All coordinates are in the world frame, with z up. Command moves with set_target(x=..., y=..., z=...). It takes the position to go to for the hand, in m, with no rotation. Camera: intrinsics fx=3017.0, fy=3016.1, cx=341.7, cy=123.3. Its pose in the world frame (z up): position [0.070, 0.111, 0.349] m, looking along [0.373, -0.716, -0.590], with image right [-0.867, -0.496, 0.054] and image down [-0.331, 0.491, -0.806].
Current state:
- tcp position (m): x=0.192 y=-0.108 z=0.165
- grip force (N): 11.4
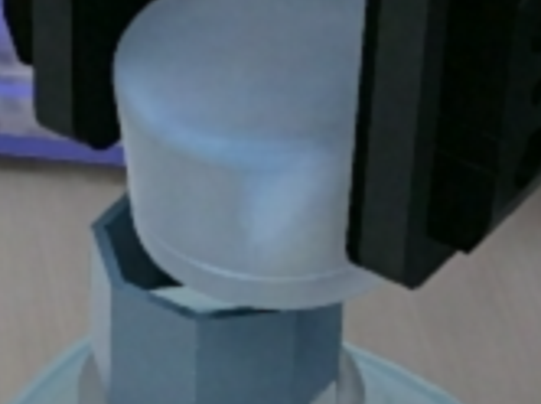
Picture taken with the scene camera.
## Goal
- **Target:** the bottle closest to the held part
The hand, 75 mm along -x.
set_target(x=0.117, y=-0.108, z=0.165)

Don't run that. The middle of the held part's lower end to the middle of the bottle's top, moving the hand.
set_target(x=0.199, y=-0.106, z=0.159)
